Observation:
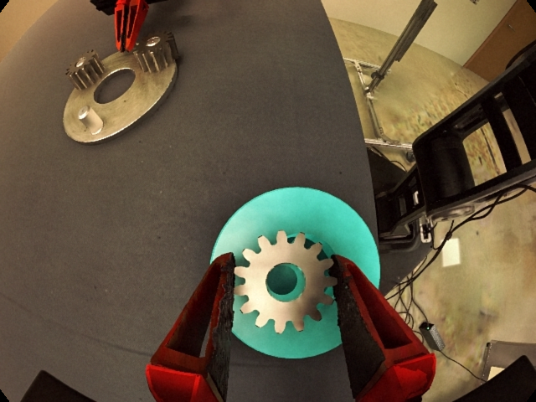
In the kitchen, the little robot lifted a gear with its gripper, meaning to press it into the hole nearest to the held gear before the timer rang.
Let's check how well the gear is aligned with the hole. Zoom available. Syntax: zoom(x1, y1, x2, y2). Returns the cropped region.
zoom(180, 130, 410, 360)
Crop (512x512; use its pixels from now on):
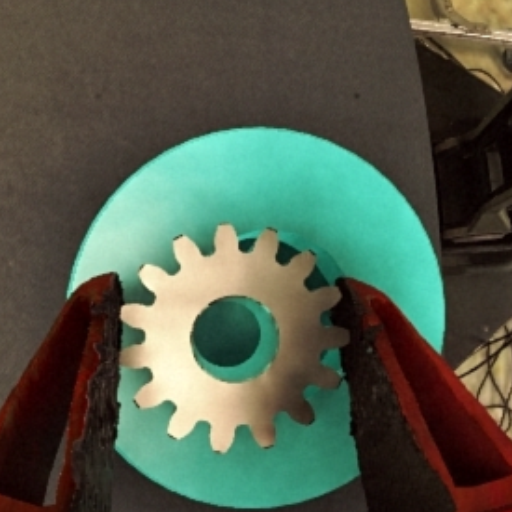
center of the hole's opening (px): (270, 319)
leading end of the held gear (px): (226, 334)
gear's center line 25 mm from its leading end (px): (235, 339)
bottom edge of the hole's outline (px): (270, 409)
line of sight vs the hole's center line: 12.9°
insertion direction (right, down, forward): [-0.08, 0.28, 0.96]
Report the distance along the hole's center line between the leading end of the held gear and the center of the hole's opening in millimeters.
Unclear when looking along the axis: probably 4 to 17 mm. A side view would help.
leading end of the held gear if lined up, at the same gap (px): (276, 320)
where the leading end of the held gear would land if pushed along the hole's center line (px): (223, 332)
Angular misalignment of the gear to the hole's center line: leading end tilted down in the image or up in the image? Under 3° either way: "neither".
neither
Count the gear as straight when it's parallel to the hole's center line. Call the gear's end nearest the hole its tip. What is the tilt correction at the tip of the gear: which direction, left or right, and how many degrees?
Left, 4.6°
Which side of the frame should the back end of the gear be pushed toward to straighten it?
Right
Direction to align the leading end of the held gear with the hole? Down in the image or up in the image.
up
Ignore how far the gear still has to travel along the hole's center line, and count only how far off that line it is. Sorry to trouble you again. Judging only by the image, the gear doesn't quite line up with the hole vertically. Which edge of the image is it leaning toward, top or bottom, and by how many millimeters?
Bottom, 2.8 mm
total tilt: 4.8°
